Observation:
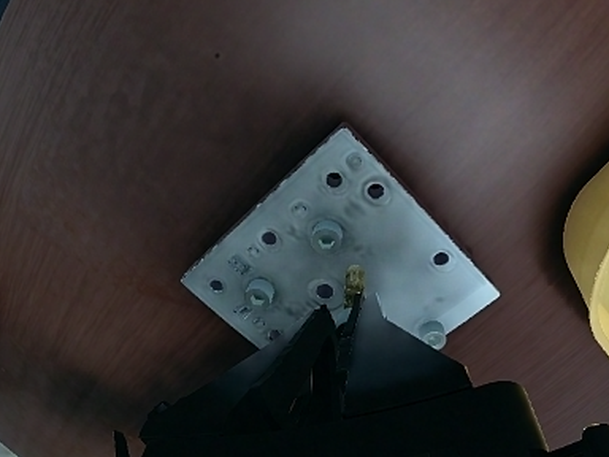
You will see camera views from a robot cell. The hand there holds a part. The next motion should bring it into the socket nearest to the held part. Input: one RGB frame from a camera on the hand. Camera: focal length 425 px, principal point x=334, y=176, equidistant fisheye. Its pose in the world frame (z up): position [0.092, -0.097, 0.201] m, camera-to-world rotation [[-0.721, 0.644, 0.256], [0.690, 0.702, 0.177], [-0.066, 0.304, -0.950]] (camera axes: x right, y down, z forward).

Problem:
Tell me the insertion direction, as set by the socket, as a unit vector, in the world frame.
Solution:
[0.00, 0.00, -1.00]

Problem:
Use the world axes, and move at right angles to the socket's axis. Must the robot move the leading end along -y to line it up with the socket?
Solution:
No

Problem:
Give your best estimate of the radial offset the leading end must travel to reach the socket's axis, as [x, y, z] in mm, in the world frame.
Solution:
[21.8, 2.9, 0.0]

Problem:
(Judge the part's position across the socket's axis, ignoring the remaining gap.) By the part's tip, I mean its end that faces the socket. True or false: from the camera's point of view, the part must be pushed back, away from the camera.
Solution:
True

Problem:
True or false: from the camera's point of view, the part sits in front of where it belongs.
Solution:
True

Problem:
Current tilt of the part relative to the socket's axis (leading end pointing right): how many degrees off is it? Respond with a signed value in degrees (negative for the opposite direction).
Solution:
-1

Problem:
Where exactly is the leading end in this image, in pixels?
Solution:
x=354, y=271

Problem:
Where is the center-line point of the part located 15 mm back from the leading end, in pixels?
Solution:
x=354, y=290

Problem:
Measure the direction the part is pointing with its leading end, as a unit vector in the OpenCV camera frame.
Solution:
[0.05, -0.30, 0.95]

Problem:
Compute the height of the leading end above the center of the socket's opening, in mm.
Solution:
9.4

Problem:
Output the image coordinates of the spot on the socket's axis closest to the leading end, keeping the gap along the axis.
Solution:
x=323, y=303

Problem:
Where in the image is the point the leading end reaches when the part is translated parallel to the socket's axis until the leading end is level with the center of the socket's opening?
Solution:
x=355, y=261
